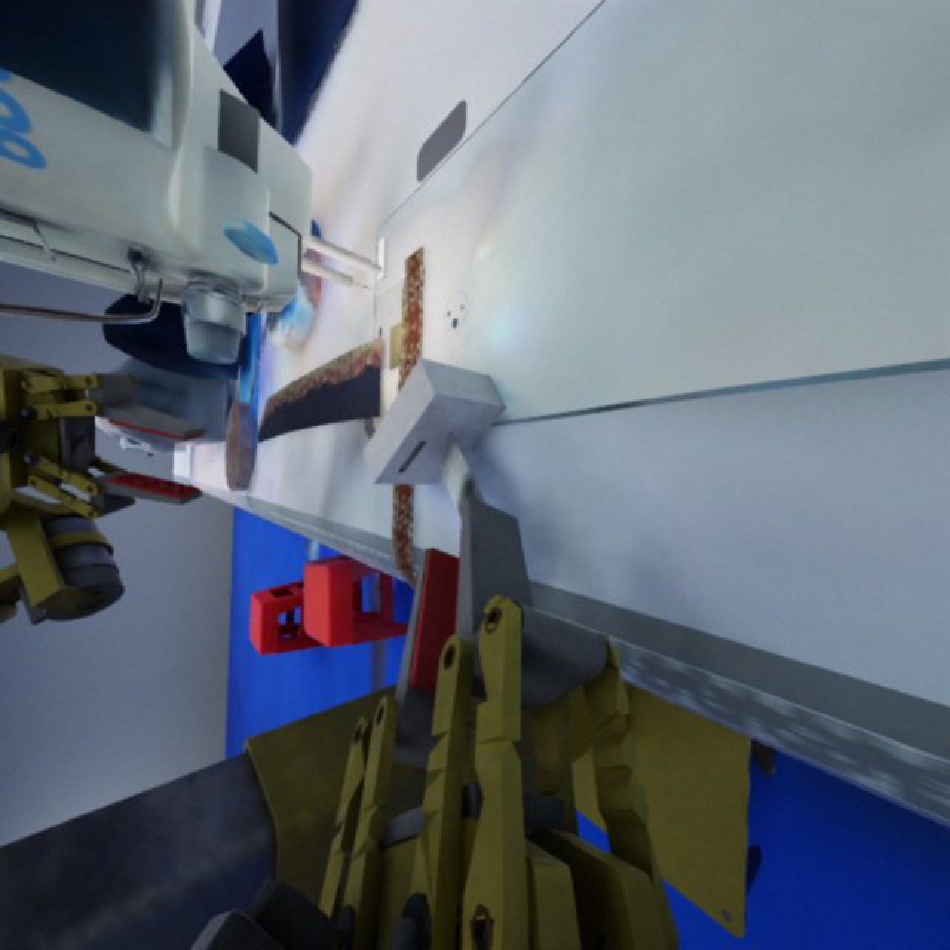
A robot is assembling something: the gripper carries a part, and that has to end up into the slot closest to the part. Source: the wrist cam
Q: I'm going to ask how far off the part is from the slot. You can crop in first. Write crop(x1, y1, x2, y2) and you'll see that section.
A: crop(370, 380, 520, 530)
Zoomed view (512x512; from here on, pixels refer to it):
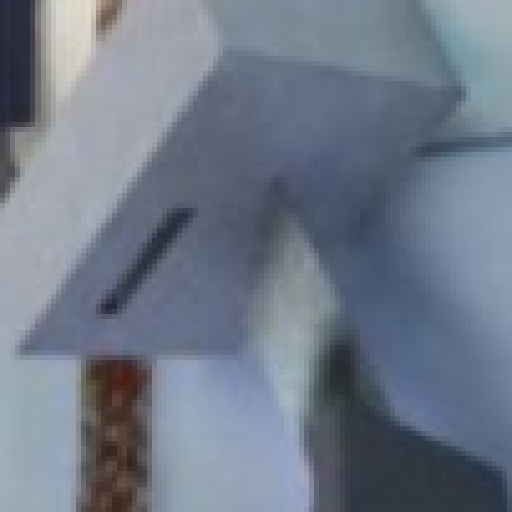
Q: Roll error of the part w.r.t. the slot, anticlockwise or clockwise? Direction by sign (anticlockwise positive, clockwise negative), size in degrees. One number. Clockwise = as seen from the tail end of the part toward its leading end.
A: +14
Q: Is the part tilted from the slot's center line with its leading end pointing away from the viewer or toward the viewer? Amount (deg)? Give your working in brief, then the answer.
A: If it were straight, the part would be seen about 59° from end-on
It's seen about 45° from end-on
Its tail end leans 59 - 45 = 14° toward the viewer, so its leading end points away from the viewer
Final answer: 14° away
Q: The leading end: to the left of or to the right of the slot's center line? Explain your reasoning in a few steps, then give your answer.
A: Leading end at [256, 243], slot at [144, 264]
Gap along the axis ≈ 4.0 mm
Pushed straight in, it lands at [248, 223]
Its miss has a component of 112.5 px to the right
Scale that way ≈ 6.36 px/mm
Offset = 112.5 / 6.36 = 17.7 mm
Final answer: Right
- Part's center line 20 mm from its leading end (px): [291, 334]
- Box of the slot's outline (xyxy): [99, 208, 192, 315]
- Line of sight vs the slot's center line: 58°
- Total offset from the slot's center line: 17.7 mm
